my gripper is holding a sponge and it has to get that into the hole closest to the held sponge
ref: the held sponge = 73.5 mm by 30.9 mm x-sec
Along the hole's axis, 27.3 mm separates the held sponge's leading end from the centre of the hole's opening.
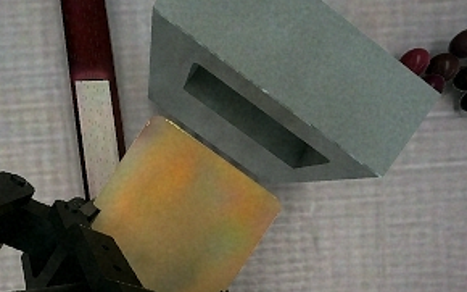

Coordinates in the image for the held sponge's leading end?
(214, 160)
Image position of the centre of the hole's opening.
(250, 122)
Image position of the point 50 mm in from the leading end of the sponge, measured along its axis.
(157, 244)
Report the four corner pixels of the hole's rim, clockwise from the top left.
(193, 60), (332, 162), (293, 168), (182, 89)
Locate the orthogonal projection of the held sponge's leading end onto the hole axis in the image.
(219, 167)
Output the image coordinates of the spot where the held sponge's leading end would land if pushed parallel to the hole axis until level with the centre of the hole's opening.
(246, 114)
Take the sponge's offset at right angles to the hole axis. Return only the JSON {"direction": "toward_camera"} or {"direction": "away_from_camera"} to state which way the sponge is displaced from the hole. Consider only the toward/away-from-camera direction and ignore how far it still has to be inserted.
{"direction": "toward_camera"}
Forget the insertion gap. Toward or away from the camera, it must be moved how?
Away from the camera
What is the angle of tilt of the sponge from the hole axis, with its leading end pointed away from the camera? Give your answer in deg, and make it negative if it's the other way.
1
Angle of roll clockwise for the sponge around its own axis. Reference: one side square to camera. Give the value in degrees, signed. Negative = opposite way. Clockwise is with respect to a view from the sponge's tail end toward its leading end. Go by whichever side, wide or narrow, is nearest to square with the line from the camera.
10
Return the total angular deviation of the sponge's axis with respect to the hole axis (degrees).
1 deg
